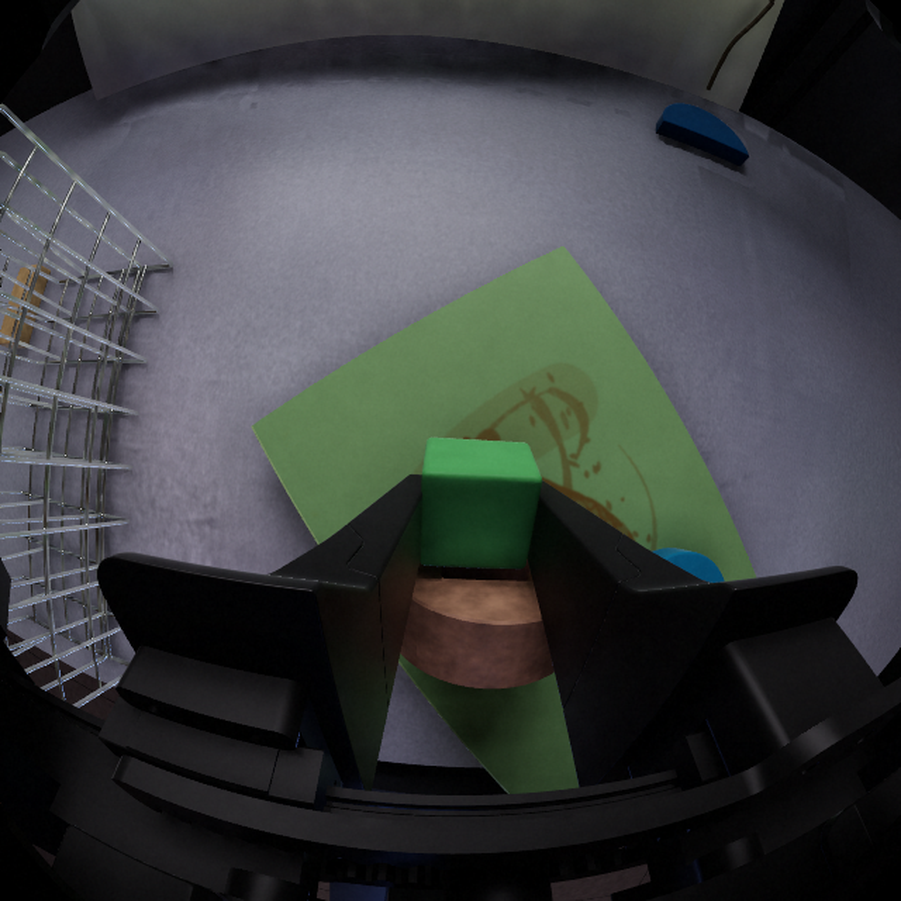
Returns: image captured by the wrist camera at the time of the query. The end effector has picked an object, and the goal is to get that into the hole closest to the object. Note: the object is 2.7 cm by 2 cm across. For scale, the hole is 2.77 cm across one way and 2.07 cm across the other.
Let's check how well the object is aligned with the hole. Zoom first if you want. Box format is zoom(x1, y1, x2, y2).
zoom(330, 400, 590, 660)
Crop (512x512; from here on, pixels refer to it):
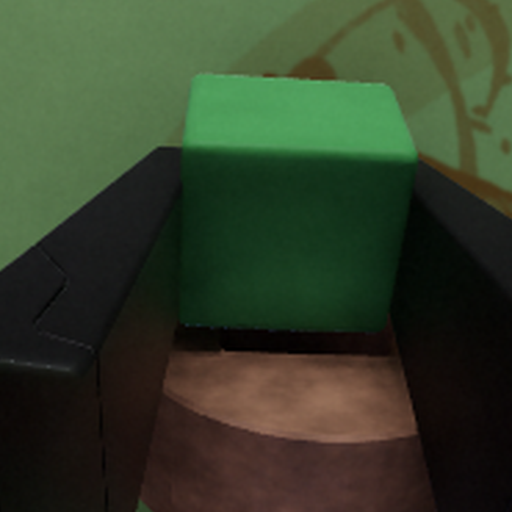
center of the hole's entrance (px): (316, 317)
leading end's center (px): (279, 286)
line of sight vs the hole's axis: 62°
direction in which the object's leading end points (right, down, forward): [-0.06, 0.91, 0.42]
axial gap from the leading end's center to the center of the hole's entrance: 6.2 mm
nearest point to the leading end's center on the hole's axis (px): (321, 279)
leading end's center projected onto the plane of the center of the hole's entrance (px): (275, 325)

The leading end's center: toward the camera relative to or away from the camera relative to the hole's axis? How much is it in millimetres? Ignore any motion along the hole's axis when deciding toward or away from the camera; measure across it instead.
toward, 3.5 mm

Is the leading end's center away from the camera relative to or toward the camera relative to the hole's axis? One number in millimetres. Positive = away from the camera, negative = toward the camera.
-3.5

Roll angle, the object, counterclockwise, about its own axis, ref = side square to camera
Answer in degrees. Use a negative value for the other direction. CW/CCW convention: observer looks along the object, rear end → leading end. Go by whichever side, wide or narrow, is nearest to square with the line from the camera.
6

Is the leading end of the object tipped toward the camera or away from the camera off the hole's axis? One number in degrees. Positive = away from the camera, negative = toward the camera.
11

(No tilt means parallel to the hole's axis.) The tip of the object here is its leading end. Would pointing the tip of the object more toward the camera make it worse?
No
